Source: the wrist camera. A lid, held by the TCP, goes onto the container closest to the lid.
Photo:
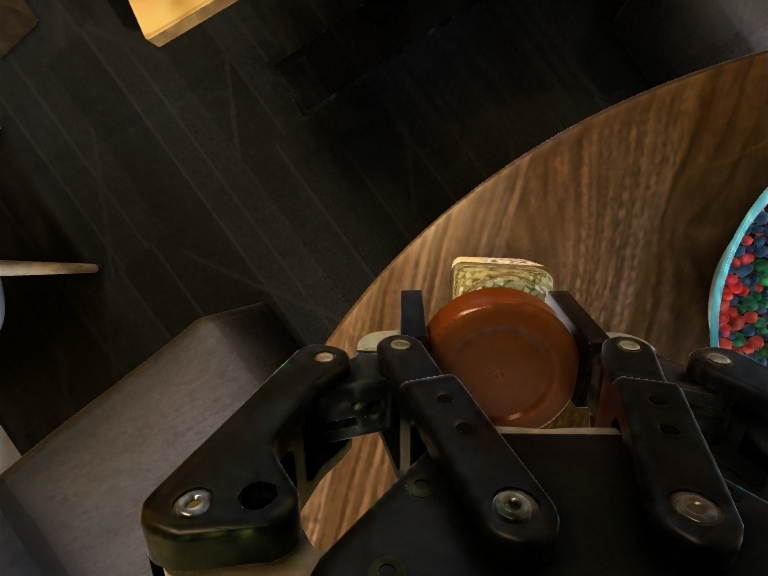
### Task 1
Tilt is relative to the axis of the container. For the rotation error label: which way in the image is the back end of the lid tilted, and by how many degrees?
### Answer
Right, 6°

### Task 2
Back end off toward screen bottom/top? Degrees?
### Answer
Toward screen bottom, 14°

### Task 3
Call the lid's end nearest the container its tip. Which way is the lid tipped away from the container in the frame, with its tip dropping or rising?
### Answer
rising

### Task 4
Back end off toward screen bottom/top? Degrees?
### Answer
Toward screen bottom, 14°

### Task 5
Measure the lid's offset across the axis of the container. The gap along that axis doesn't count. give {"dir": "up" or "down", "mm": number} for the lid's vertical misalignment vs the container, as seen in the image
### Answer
{"dir": "down", "mm": 4.1}

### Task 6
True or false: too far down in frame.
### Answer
True

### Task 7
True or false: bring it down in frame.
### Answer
False

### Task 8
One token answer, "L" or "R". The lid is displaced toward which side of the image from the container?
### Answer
L
